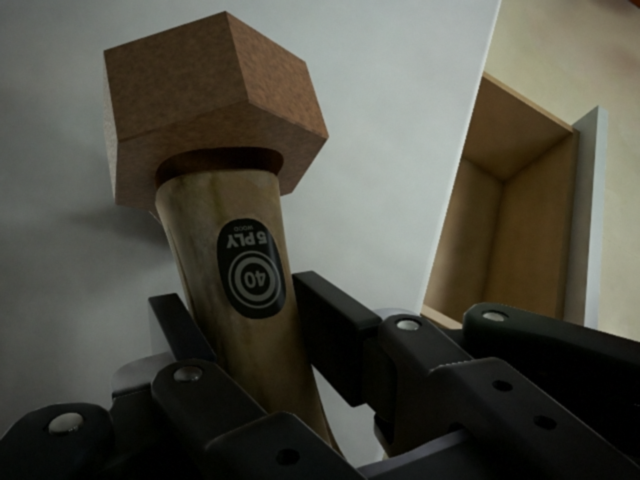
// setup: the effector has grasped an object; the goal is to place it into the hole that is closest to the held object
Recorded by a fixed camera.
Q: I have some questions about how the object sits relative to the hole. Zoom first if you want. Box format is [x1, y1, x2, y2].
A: [10, 110, 370, 470]
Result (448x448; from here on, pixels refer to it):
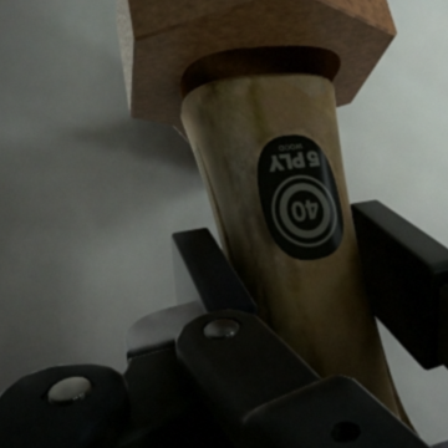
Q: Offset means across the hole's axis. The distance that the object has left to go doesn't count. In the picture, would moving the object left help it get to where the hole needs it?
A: No
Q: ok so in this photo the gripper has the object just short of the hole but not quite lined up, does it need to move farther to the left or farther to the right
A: farther to the right
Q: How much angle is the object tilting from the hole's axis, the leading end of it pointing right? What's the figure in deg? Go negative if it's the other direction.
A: 1
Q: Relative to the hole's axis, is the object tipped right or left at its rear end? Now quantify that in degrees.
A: 1° left
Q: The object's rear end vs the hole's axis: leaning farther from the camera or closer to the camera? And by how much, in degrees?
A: 1° farther
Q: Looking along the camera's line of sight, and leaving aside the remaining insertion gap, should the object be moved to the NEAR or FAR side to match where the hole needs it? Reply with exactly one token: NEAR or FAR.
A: NEAR
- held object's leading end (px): x=258, y=96
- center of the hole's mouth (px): x=263, y=77
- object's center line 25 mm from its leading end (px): x=280, y=199
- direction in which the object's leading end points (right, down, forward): [-0.25, -0.92, 0.30]
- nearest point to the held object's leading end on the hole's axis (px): x=265, y=89
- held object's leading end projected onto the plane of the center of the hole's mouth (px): x=256, y=84
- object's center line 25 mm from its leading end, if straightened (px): x=281, y=198
